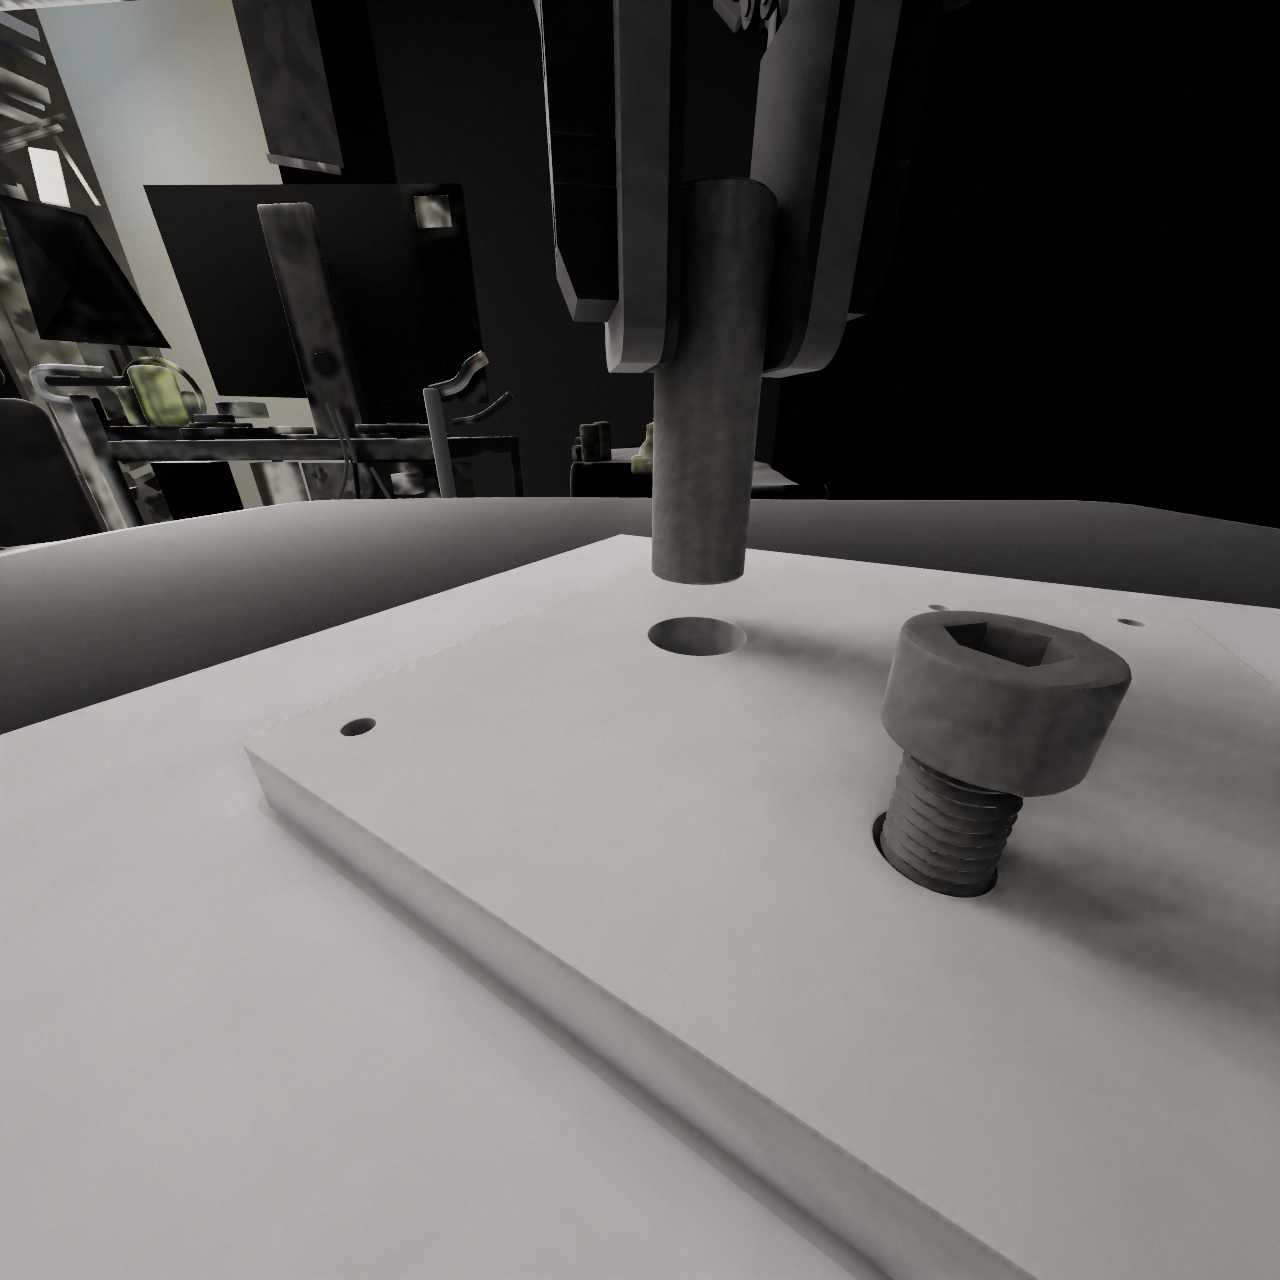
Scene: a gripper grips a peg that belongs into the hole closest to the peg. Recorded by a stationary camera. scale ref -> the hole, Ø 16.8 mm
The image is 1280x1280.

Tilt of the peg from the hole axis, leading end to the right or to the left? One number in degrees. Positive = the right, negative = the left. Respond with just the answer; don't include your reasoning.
-1

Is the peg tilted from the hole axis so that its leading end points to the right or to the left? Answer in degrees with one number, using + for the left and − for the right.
1

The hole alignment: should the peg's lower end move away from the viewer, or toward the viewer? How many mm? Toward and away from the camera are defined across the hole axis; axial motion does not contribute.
2.9 mm toward

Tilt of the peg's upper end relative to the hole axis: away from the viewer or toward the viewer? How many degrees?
1 degree away

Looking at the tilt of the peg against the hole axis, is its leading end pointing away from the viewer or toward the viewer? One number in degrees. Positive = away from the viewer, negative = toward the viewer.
-1

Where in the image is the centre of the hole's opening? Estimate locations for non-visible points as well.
(696, 634)

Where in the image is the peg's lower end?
(696, 573)

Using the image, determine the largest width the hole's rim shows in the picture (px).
97

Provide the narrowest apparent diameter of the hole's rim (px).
38

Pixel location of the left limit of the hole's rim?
(648, 632)

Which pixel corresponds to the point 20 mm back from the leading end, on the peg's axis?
(703, 446)

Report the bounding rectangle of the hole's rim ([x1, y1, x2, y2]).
[648, 616, 745, 655]

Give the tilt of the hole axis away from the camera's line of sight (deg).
67

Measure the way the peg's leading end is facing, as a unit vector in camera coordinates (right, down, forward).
[0.00, 0.92, 0.39]

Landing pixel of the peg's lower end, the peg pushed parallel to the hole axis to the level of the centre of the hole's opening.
(694, 627)

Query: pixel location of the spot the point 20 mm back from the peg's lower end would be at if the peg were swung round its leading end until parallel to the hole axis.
(702, 446)

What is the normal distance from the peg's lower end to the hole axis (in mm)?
2.9
